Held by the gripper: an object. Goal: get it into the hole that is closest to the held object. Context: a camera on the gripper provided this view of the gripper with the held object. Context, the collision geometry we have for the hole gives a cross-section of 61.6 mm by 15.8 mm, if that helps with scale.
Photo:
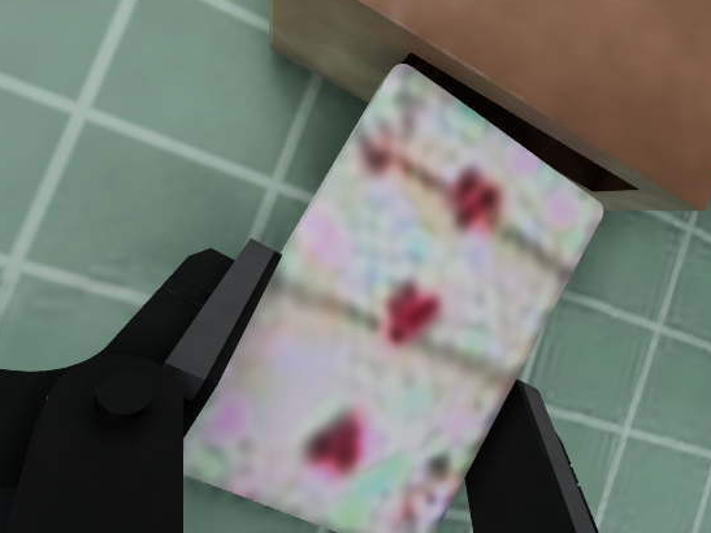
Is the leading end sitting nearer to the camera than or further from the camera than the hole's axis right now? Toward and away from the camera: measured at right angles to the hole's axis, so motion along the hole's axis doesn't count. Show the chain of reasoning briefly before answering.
Leading end at [499, 139], hole at [516, 133]
Gap along the axis ≈ 3.5 mm
Pushed straight in, it lands at [505, 125]
Its miss has a component of 2.8 px nearer to the camera
Scale that way ≈ 1.62 px/mm
Offset = 2.8 / 1.62 = 1.7 mm
Final answer: Nearer

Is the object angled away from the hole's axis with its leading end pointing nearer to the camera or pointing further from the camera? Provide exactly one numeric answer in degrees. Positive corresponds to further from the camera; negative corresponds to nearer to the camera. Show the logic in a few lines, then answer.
If it were straight, the object would be seen about 71° from end-on
It's seen about 71° from end-on
Its tail end leans 71 - 71 = 0°
Final answer: 0

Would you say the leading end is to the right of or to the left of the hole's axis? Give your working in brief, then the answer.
Leading end at [499, 139], hole at [516, 133]
Gap along the axis ≈ 3.5 mm
Pushed straight in, it lands at [505, 125]
Its miss has a component of 13.4 px to the left
Scale that way ≈ 4.4 px/mm
Offset = 13.4 / 4.4 = 3.0 mm
Final answer: Left

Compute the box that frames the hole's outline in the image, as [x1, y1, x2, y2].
[390, 52, 639, 191]

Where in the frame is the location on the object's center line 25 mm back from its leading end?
[445, 235]

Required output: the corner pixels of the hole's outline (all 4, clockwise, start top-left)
[410, 52], [639, 189], [593, 191], [390, 75]

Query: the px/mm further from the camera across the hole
1.6

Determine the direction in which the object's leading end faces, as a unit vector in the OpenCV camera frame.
[0.50, -0.87, 0.08]
